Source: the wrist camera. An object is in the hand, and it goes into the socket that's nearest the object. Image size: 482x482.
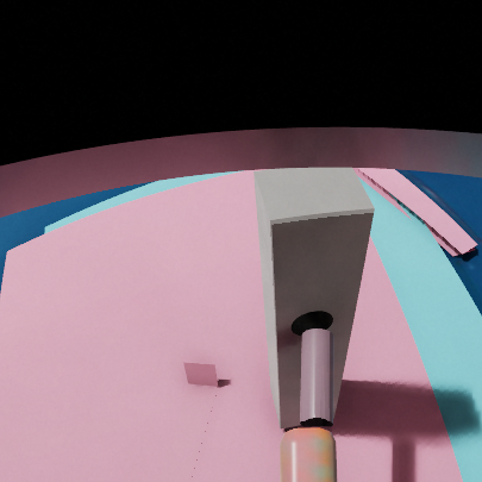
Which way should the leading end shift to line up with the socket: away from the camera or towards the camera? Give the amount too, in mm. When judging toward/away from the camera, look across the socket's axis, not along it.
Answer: towards, 0.3 mm
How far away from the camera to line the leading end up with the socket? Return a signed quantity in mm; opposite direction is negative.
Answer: -0.3
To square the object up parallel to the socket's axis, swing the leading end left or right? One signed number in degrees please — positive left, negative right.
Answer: 13
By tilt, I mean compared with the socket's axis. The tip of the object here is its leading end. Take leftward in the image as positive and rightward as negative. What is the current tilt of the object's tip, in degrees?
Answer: -13°
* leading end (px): [317, 335]
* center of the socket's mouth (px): [312, 323]
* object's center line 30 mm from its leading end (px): [320, 438]
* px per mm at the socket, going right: 3.6
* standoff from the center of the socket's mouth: 4.0 mm
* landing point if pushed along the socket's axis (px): [314, 324]
